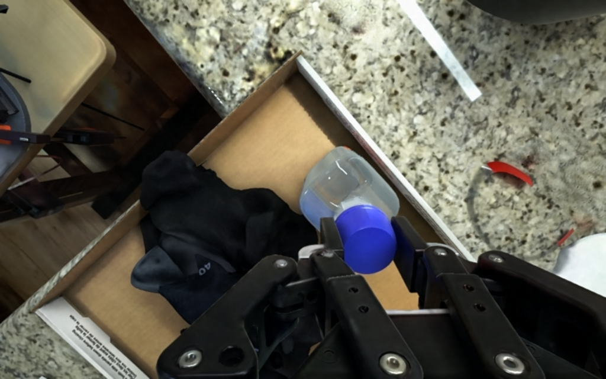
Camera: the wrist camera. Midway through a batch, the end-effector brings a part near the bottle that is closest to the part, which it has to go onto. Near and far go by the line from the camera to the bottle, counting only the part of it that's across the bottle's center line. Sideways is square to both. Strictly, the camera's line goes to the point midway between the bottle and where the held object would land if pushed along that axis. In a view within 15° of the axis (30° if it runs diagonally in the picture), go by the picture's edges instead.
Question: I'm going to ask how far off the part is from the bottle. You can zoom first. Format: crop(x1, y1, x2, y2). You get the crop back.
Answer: crop(290, 180, 390, 280)
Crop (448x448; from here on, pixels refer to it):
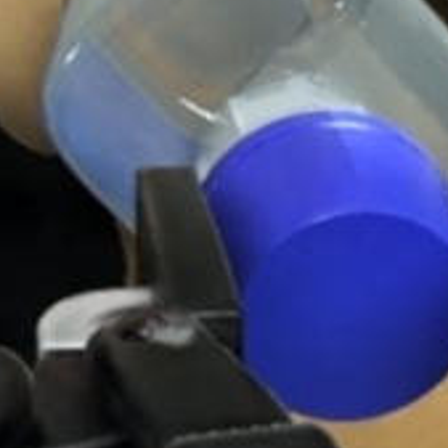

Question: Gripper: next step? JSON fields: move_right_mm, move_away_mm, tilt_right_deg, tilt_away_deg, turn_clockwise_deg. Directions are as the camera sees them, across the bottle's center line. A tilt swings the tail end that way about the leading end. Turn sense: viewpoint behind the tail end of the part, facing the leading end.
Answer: {"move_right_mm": 0.2, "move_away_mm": 0.4, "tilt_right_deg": 0, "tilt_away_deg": -9, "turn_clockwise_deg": 0}
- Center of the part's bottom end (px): (316, 229)
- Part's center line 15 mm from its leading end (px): (343, 289)
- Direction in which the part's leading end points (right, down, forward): [-0.03, -0.32, 0.95]
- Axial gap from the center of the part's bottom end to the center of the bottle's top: 14 mm
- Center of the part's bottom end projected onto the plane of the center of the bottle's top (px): (302, 197)
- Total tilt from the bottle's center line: 9°
